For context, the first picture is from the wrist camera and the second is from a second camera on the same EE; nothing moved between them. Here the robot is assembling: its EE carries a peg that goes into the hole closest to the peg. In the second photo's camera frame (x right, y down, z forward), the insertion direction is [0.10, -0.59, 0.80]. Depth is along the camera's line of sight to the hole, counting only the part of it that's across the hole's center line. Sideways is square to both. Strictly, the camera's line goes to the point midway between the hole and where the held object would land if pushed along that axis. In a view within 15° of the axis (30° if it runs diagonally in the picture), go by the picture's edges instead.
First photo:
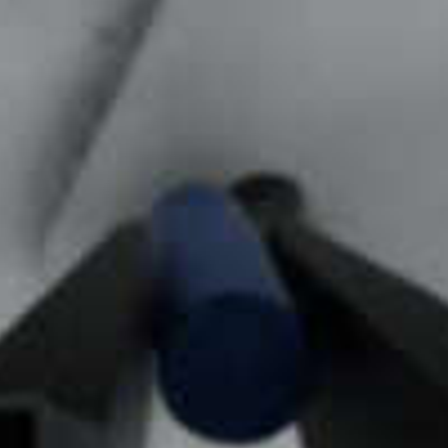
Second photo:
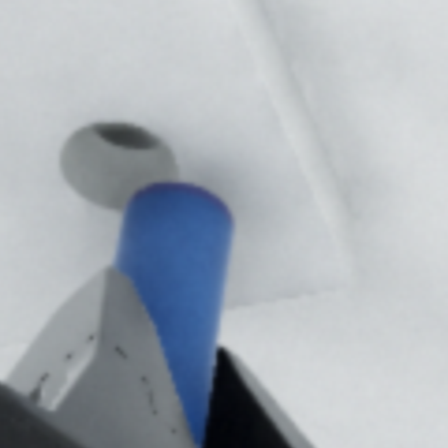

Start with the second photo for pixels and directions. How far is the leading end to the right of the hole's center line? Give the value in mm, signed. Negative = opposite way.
9.9
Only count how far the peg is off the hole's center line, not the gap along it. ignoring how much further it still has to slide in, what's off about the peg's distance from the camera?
it's too far
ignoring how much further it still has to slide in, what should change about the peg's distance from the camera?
make it closer
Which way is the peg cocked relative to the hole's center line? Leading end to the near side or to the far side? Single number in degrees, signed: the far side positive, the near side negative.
0.7
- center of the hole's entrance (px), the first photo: (266, 224)
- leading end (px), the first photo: (196, 229)
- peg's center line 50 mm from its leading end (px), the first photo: (243, 371)
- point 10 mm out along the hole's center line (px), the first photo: (276, 242)
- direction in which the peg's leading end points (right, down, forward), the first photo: [0.00, -0.12, 0.99]
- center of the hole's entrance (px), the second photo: (118, 168)
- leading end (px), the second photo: (179, 221)
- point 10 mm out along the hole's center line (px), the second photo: (107, 217)
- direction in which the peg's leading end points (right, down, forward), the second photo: [0.11, -0.58, 0.81]
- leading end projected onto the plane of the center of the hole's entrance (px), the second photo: (180, 212)
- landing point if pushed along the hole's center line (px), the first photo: (195, 226)
